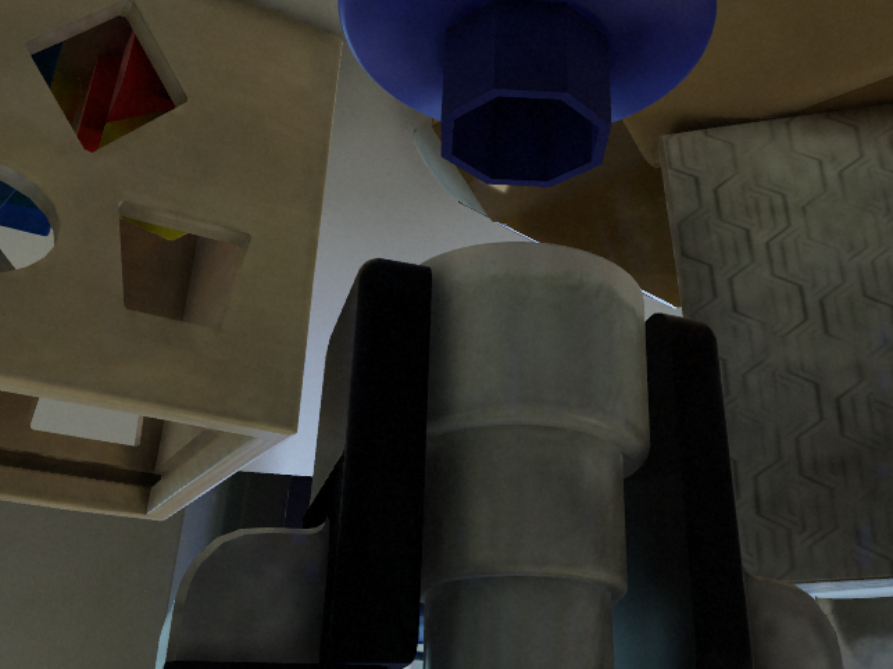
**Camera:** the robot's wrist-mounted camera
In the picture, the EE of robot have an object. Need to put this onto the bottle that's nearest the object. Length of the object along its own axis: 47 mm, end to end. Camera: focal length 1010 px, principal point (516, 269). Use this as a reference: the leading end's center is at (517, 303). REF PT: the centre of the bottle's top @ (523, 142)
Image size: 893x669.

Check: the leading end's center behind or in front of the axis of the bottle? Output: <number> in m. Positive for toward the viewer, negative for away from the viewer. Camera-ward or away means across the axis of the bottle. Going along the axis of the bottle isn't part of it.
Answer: 0.0051

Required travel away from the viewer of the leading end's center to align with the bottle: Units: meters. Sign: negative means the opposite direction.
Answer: 0.0051

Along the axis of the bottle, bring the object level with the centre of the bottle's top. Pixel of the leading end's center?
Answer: (521, 118)

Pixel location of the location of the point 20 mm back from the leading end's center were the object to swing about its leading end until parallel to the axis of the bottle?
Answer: (514, 483)

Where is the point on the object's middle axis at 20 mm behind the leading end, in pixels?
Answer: (516, 481)

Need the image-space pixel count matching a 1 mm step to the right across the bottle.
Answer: 8.0

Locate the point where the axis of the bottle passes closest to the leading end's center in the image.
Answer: (520, 322)

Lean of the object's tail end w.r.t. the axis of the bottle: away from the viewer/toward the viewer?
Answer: toward

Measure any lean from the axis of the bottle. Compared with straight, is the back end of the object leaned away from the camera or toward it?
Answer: Toward the camera

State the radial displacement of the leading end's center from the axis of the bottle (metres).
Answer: 0.0051
